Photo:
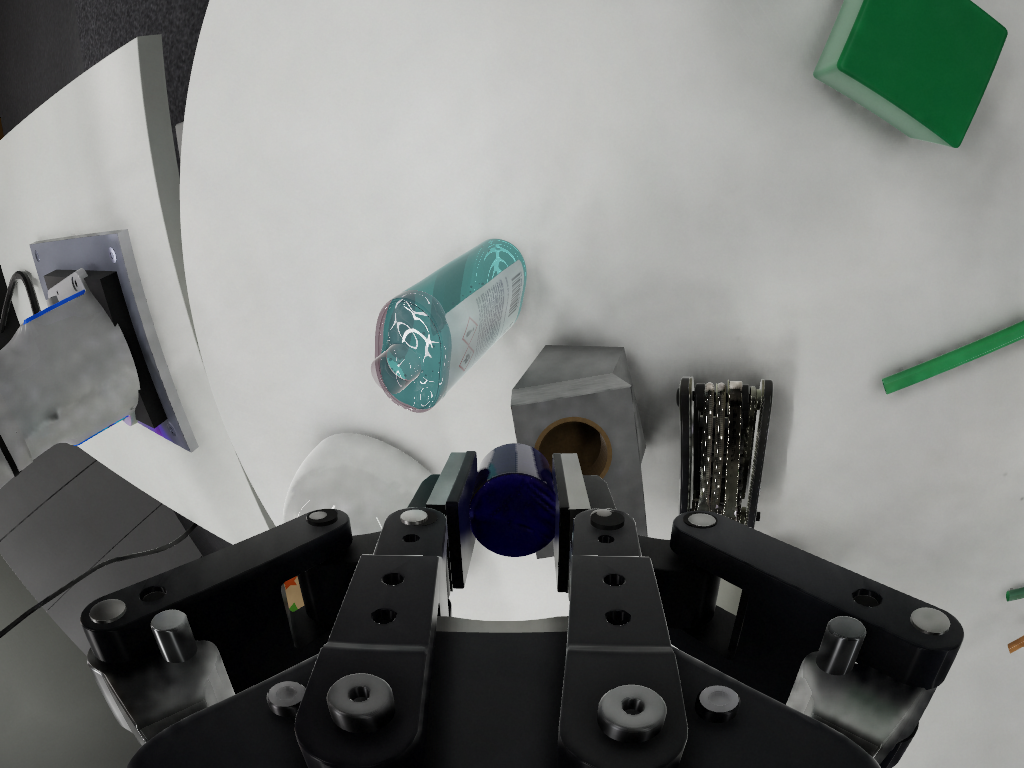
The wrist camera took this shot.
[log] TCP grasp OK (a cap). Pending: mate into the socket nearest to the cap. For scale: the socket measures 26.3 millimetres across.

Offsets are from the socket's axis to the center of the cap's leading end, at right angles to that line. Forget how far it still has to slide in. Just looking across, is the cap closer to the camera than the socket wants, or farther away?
closer

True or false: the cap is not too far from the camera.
True

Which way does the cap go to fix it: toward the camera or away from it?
Away from the camera, 9 mm.

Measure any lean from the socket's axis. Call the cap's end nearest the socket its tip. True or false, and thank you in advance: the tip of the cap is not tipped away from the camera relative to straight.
True

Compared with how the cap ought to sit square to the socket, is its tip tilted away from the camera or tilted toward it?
Toward it

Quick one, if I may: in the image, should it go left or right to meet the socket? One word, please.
right

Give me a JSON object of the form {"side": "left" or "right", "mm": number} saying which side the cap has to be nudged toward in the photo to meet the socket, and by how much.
{"side": "right", "mm": 20}

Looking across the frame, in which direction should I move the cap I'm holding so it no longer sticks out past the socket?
To the right.
